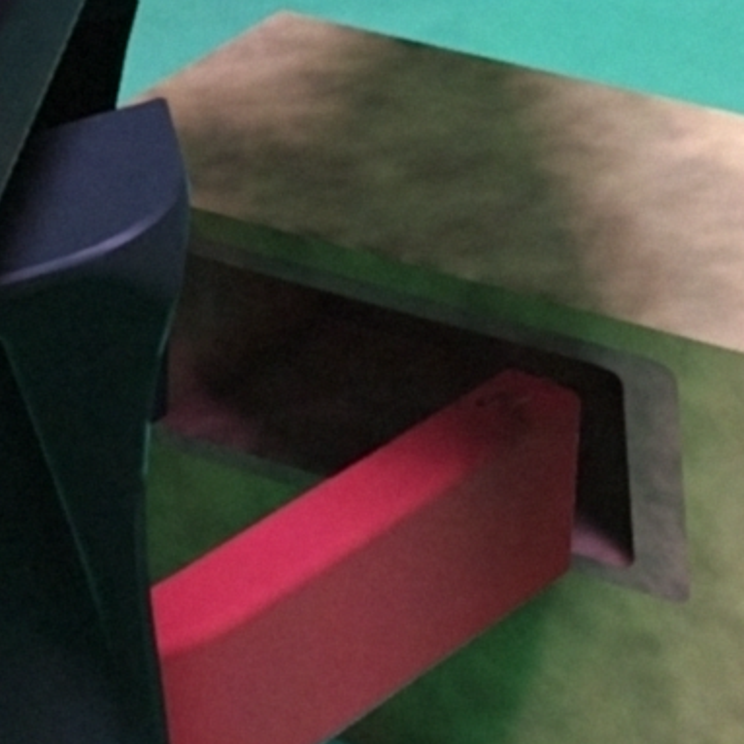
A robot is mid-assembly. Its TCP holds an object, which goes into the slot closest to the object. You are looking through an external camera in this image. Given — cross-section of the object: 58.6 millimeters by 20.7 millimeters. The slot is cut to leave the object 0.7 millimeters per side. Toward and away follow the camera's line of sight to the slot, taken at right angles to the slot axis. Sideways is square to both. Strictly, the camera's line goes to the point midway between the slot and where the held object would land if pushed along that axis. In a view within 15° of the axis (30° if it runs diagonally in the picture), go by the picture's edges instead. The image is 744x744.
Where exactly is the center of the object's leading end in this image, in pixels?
[333, 391]

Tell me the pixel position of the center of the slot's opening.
[379, 400]

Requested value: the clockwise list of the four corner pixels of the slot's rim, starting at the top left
[135, 238], [622, 371], [635, 570], [159, 427]

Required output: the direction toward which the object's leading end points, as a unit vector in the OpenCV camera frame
[0.56, -0.34, 0.76]

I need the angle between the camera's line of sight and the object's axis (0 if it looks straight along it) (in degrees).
44.8°

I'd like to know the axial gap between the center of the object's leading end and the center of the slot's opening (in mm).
3.5 mm

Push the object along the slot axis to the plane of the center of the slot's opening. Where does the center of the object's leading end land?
[355, 376]

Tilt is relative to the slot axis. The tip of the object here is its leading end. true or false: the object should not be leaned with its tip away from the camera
true

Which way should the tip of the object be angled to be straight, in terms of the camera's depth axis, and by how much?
Toward the camera, 3.3°

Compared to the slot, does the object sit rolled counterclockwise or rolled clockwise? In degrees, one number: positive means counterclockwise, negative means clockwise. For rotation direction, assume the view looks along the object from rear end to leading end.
-5.3

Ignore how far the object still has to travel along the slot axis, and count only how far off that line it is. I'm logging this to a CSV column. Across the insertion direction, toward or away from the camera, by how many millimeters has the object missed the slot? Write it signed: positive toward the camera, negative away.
-0.8

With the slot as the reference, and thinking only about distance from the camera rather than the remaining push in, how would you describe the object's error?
Further from the camera than the target

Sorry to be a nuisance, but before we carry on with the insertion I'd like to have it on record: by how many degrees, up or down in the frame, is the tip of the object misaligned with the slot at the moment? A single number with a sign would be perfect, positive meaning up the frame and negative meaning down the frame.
-3.2°

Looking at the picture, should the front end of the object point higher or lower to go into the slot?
higher

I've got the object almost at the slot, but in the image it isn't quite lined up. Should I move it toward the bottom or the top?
bottom

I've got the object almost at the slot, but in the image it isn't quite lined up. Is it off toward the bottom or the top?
top
